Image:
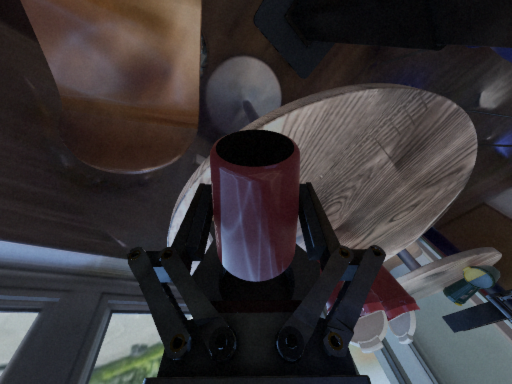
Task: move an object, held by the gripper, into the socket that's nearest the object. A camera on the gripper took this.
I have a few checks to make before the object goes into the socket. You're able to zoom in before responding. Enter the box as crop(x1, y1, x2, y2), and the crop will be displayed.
crop(120, 100, 370, 350)
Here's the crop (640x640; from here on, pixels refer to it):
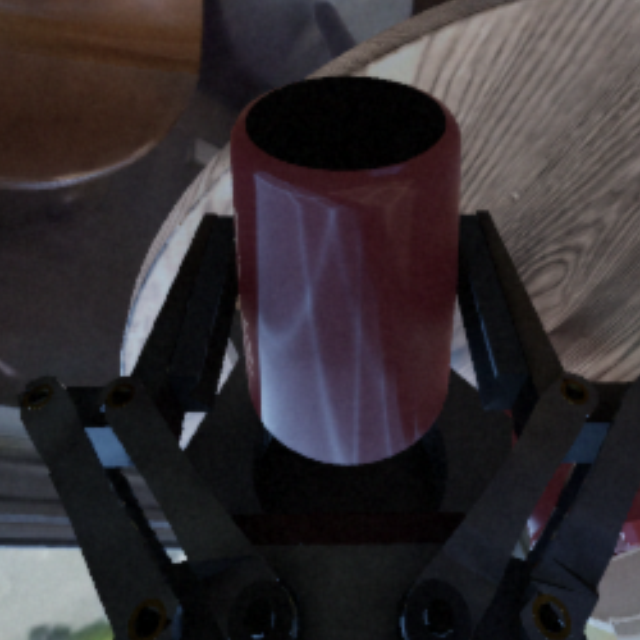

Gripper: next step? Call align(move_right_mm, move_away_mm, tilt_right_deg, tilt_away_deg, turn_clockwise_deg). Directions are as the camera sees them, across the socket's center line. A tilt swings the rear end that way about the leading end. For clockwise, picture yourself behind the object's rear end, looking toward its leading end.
align(4.4, -19.7, 3, 1, 0)

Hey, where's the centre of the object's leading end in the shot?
[348, 362]

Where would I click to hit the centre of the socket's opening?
[350, 451]

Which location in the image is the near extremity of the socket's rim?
[340, 566]

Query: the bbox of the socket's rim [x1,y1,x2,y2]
[251, 367, 447, 566]

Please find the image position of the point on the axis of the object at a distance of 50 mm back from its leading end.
[346, 281]

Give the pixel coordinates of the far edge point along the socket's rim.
[357, 367]

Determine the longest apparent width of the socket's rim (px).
201 px

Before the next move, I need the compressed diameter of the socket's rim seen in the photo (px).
193 px

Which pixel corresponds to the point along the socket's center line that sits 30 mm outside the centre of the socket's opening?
[353, 417]

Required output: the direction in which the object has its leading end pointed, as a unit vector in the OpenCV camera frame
[0.01, 0.75, 0.66]

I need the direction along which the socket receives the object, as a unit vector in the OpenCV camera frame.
[-0.05, 0.75, 0.65]

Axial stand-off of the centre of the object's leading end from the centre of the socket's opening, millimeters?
Hard to tell at this size: roughly 31 to 54 mm. A closer look would settle it.

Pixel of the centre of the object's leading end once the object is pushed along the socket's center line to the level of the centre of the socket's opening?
[344, 408]

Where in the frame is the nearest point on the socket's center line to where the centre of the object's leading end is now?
[355, 407]
